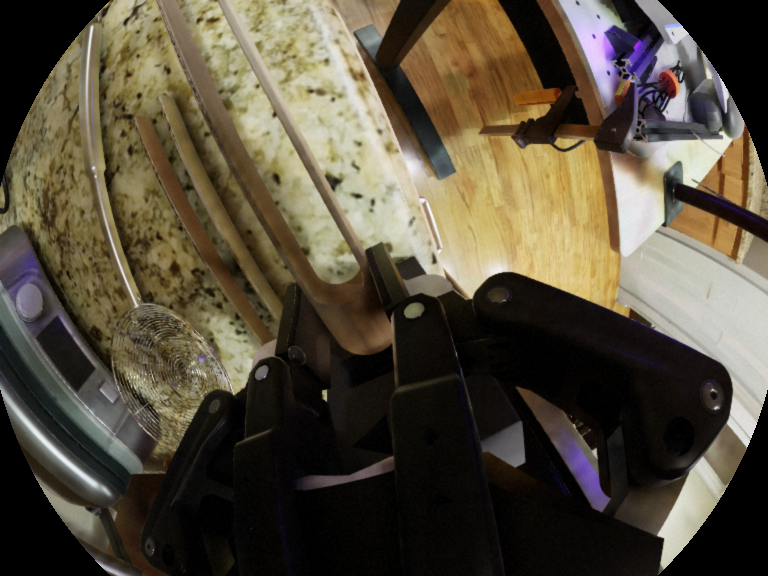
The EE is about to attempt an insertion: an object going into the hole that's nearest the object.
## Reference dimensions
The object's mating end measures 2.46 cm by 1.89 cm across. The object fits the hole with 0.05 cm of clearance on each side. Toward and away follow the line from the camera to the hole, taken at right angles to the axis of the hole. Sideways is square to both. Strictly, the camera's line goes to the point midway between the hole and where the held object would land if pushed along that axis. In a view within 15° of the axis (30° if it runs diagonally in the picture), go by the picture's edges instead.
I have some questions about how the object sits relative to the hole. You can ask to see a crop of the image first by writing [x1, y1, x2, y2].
[200, 150, 470, 420]
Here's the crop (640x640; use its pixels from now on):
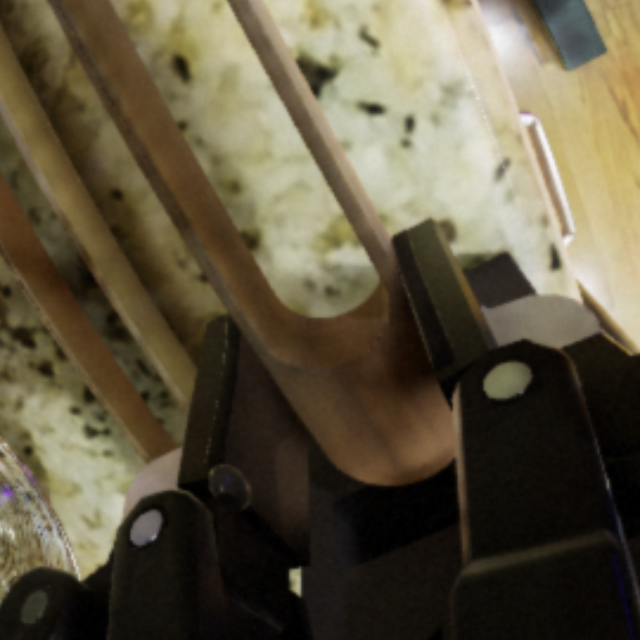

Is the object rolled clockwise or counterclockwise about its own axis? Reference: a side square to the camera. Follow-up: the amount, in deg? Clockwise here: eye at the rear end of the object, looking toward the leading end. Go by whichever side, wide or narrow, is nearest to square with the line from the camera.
Clockwise, 13°

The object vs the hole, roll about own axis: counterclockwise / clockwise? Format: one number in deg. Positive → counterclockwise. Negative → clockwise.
-1

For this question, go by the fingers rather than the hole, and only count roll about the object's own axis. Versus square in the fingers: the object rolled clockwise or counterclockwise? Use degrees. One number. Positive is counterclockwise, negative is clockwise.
+1

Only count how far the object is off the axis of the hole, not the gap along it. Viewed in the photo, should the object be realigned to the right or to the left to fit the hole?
Left

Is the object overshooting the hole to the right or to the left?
right

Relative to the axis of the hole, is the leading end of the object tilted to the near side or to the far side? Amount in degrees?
Near side, 1°

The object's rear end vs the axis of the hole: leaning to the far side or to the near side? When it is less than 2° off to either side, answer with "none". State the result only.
none

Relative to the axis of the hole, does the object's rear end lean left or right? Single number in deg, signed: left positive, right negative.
-1

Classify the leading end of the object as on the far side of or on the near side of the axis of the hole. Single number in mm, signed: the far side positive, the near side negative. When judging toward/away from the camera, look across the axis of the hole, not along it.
+1.0

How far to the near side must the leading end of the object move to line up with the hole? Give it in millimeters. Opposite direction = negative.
+1.0

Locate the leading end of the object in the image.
(420, 447)

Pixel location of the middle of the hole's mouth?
(392, 510)

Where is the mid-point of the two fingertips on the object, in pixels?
(343, 315)

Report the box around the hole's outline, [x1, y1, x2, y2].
[332, 450, 464, 574]

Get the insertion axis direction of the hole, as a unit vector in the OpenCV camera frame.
[0.42, 0.77, 0.47]

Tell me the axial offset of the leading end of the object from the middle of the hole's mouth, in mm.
7.7 mm

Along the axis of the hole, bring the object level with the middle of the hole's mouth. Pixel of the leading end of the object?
(438, 475)
